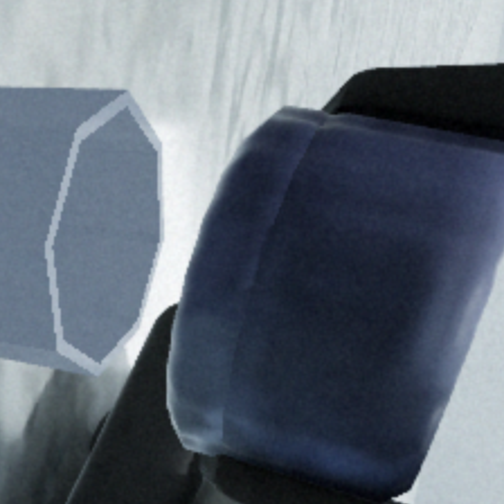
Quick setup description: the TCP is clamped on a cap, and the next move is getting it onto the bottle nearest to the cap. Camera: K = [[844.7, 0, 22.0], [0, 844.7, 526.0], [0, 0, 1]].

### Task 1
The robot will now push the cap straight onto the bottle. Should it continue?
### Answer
Not yet. Swing the cap's tail end 5 degrees up in the image and 5 degrees towards the camera, pivoting on its leading end. Shift the cap 3.0 mm up in the image and 1.5 mm towards the camera. Then guide it straight on.
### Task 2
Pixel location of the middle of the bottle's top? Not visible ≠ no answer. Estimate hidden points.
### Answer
(112, 242)
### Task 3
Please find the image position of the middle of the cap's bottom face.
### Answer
(222, 285)
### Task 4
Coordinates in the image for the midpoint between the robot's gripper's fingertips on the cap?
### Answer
(262, 292)
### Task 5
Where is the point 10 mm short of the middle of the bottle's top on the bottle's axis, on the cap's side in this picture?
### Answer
(199, 252)
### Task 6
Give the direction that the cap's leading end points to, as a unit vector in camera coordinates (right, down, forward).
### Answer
[-0.88, -0.33, 0.35]
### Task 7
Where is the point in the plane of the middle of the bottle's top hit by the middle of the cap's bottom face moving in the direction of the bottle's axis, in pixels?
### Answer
(114, 271)
